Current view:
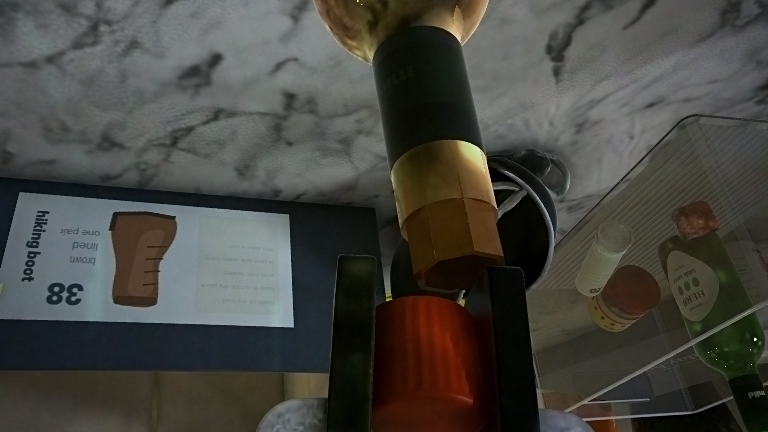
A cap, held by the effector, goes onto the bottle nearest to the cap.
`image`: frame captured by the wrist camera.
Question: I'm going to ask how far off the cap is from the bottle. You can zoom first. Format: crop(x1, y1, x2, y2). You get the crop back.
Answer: crop(300, 152, 580, 432)
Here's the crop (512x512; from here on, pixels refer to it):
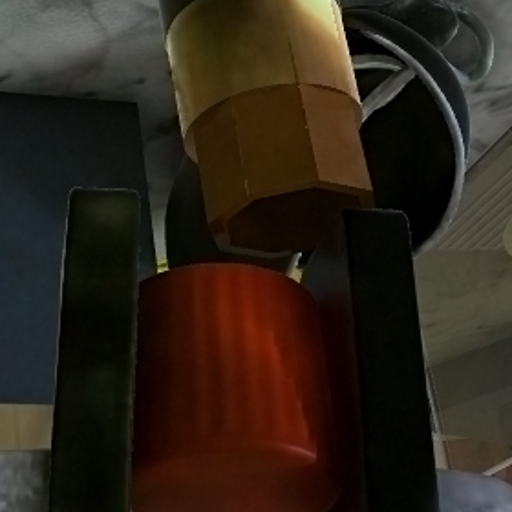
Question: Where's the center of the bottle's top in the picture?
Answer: (292, 221)
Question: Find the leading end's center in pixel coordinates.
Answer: (215, 318)
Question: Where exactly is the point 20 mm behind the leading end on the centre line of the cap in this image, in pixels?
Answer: (228, 492)
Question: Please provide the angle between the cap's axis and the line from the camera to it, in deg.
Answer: 59.3°
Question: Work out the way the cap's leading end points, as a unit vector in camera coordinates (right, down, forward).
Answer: [-0.03, -0.76, 0.65]
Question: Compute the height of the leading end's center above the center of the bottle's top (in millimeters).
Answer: 6.4 mm
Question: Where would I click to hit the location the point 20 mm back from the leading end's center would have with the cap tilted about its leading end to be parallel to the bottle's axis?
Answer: (243, 502)
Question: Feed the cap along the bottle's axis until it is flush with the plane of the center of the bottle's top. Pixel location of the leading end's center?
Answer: (207, 264)
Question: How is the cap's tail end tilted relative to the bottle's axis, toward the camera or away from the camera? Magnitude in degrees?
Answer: toward, 10.7°
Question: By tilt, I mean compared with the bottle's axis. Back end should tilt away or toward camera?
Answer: away
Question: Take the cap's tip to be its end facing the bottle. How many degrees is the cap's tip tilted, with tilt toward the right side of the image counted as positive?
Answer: 3.5°
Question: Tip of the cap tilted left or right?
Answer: Right
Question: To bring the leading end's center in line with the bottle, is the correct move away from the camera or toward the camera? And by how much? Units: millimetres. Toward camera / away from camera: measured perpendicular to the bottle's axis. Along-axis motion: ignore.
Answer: toward, 7.9 mm
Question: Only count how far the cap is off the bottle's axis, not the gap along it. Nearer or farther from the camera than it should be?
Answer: farther
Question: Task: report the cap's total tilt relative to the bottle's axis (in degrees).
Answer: 11.3°
